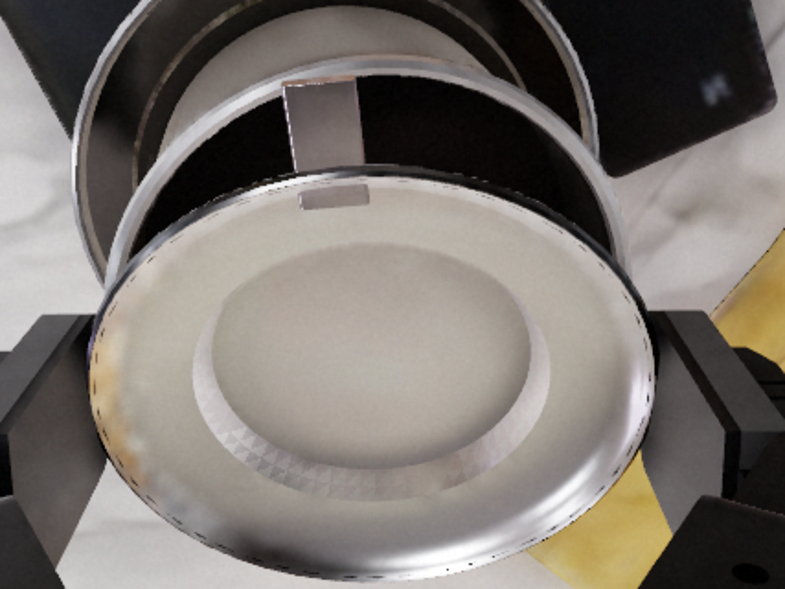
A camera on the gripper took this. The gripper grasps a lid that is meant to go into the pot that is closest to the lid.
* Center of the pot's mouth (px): (376, 315)
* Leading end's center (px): (371, 352)
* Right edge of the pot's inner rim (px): (617, 254)
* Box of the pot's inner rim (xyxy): [123, 77, 617, 517]
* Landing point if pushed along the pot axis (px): (363, 321)
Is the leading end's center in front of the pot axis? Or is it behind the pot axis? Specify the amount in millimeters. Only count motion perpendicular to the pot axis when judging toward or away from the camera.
0.4 mm behind
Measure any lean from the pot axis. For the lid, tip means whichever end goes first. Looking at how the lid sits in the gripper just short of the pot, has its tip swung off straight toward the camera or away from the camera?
Its tip has swung 11° toward the camera.
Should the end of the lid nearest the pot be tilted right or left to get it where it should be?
left
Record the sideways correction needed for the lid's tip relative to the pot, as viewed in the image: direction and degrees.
Left, 10°
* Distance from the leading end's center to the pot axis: 1.9 mm
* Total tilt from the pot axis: 14°
